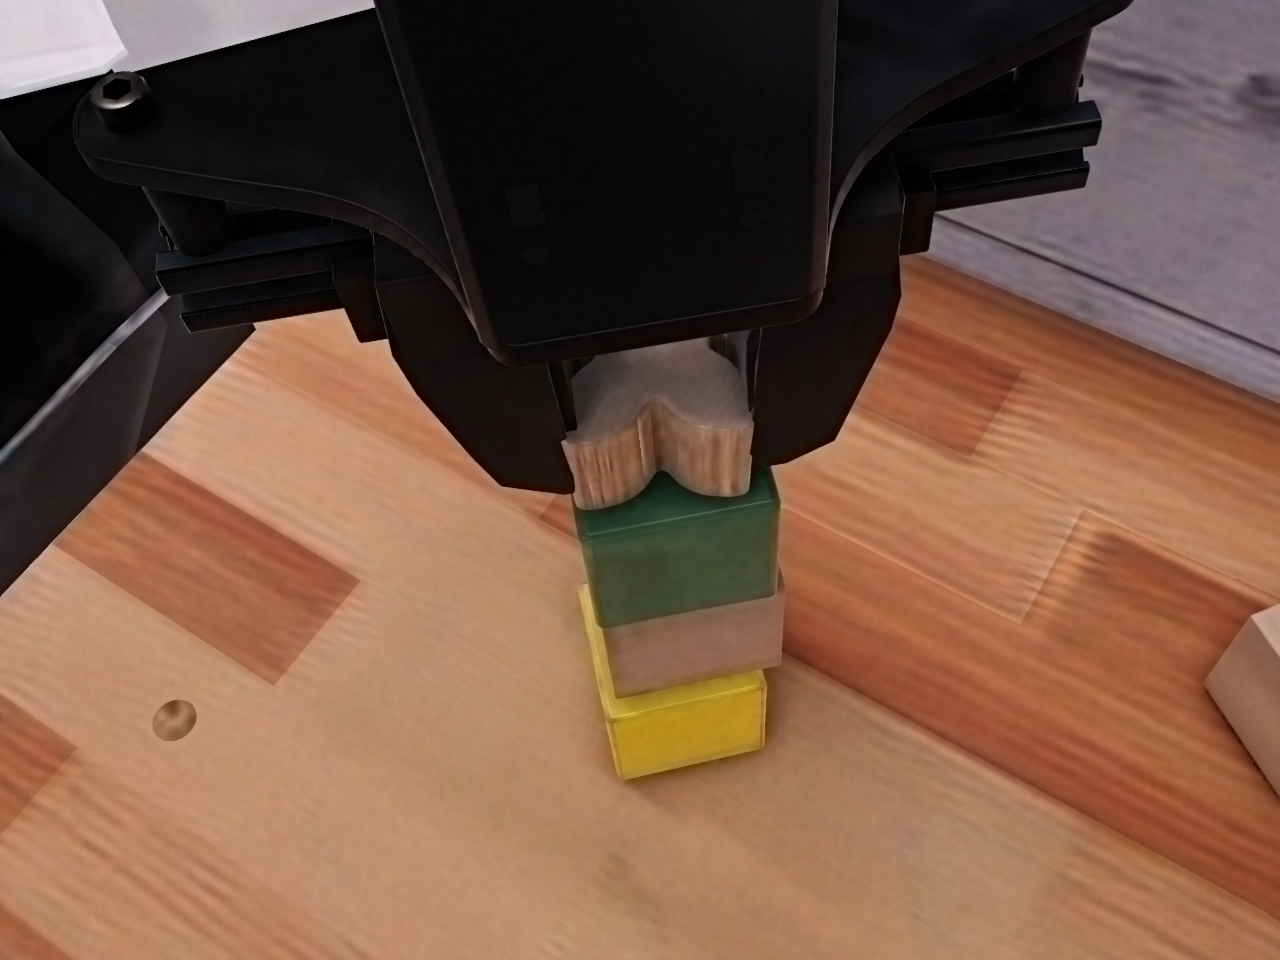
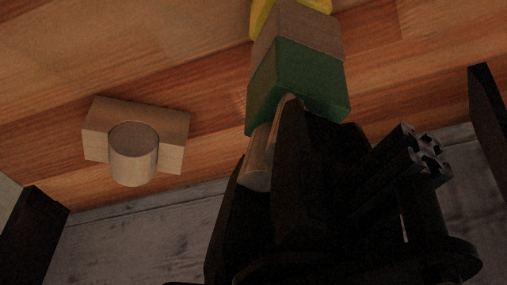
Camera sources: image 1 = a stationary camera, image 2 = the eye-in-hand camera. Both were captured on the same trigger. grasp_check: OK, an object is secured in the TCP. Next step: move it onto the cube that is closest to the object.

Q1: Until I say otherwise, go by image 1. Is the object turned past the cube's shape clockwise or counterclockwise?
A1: clockwise

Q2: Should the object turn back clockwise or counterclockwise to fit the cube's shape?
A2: counterclockwise

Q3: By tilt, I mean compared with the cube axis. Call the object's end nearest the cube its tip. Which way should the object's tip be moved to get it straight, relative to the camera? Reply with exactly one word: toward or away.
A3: toward

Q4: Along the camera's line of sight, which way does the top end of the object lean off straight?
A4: Toward the camera
